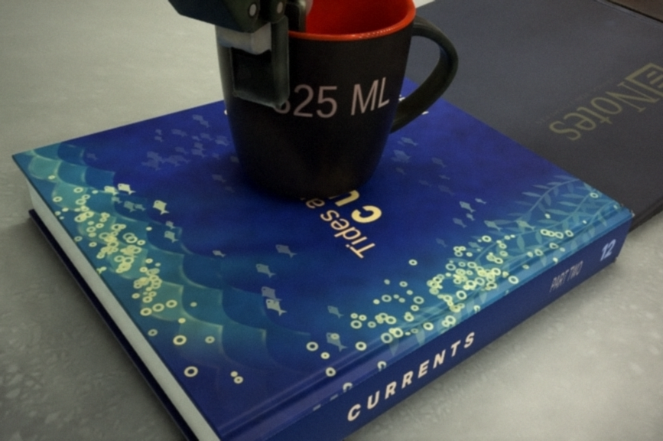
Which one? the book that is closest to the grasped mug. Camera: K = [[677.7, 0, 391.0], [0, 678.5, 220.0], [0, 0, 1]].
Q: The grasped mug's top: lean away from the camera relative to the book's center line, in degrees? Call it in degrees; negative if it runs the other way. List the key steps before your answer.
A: If it were straight, the grasped mug would be seen about 58° from end-on
It's seen about 57° from end-on
Its top leans 58 - 57 = 1° closer to the camera, so its bottom points farther from the camera
Answer: -1
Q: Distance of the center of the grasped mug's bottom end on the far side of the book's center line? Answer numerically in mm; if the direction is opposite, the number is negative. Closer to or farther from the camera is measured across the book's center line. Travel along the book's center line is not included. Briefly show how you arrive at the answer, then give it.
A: Bottom at (308, 158), book at (330, 183)
Gap along the axis ≈ 4.6 mm
Pushed straight on, it lands at (308, 166)
Its miss has a component of 16.0 px farther from the camera
Scale that way ≈ 1.08 px/mm
Offset = 16.0 / 1.08 = 14.8 mm
Answer: 14.8
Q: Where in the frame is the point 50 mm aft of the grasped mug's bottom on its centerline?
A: (312, 69)
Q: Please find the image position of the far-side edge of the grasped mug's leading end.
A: (311, 124)
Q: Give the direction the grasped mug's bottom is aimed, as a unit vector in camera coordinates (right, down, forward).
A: [-0.11, 0.79, 0.61]
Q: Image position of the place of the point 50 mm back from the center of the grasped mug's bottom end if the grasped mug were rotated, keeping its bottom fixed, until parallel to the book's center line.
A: (311, 69)
